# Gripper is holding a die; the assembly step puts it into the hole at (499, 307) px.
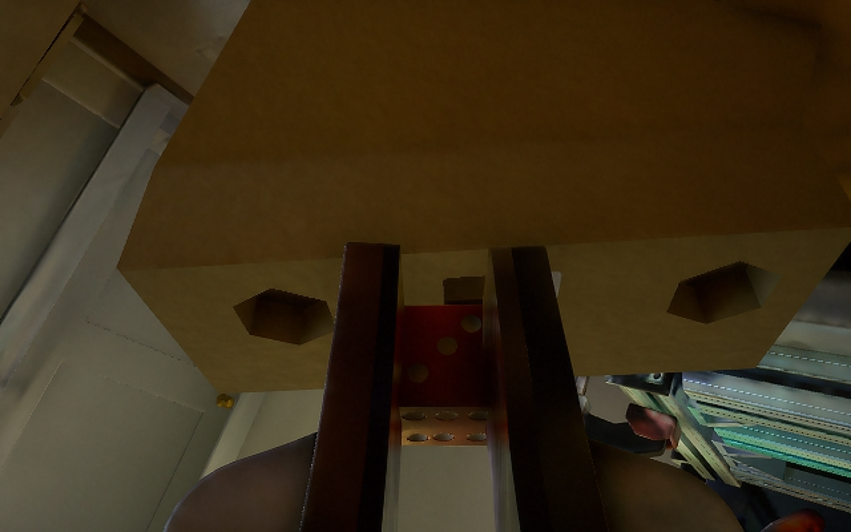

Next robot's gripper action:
Roll the die 2 deg counterclockwise, as seen from its rear end. Shift the die 9.2 mm right and 19.8 mm away from the camera. Then slide it straight in.

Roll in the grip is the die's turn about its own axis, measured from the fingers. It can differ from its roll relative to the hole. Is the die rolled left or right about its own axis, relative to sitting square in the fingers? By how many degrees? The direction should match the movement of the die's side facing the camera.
Left, 2 deg

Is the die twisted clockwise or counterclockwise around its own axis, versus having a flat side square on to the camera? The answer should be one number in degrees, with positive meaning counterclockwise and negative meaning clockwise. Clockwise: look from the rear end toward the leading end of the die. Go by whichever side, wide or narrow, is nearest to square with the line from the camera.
+1
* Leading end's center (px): (443, 329)
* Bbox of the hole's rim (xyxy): [439, 271, 562, 337]
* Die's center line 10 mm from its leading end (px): (443, 395)
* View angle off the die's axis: 59 deg
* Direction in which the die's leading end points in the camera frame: [0.02, -0.80, 0.60]
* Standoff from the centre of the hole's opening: 16.1 mm
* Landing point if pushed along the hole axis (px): (440, 242)
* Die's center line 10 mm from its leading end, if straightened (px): (445, 395)
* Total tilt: 2 deg
